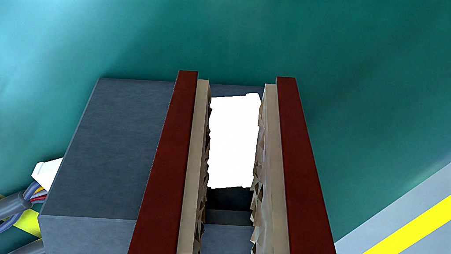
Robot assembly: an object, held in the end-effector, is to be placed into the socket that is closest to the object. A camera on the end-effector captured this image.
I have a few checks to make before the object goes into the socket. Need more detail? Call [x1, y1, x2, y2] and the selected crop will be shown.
[140, 44, 350, 254]
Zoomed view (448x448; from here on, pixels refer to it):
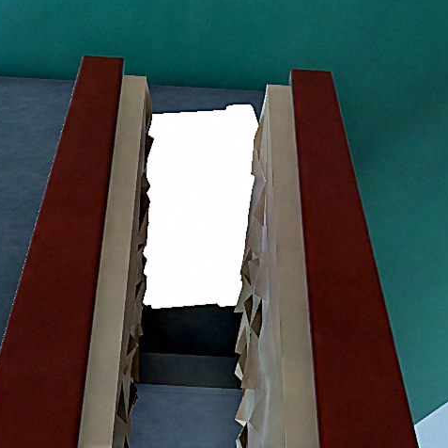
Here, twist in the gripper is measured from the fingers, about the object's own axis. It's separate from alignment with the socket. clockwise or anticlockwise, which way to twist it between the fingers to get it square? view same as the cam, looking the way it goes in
clockwise
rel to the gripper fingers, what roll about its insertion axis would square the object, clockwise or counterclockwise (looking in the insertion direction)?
clockwise
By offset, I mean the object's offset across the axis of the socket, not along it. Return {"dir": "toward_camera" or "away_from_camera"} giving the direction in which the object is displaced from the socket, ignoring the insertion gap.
{"dir": "away_from_camera"}
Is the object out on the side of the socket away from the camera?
Yes
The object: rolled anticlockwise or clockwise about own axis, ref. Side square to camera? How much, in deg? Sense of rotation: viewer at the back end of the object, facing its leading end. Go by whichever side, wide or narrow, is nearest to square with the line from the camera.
13° anticlockwise
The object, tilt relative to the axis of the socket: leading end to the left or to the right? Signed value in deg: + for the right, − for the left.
-1
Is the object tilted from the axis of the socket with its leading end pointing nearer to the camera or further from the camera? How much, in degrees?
4° further
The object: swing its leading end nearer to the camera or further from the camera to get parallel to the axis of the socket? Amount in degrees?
4° nearer
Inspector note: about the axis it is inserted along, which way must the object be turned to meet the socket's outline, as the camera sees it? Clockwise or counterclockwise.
clockwise
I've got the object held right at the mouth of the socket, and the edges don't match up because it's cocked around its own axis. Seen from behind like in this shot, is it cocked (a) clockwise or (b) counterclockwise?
b
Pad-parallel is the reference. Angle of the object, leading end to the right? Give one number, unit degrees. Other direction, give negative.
0
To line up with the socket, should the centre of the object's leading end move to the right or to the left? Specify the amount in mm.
0 mm
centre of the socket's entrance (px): (181, 324)
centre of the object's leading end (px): (188, 291)
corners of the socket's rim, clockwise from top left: (119, 293), (246, 300), (247, 358), (113, 350)
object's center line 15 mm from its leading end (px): (199, 172)
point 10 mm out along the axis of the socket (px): (187, 242)
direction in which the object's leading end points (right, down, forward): [-0.06, 0.76, 0.65]
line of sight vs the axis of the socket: 46°
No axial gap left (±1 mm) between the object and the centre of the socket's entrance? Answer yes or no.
yes
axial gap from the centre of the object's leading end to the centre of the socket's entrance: 0 mm
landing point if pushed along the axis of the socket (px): (188, 293)
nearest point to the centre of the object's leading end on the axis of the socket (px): (181, 322)
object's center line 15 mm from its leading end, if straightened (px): (197, 164)
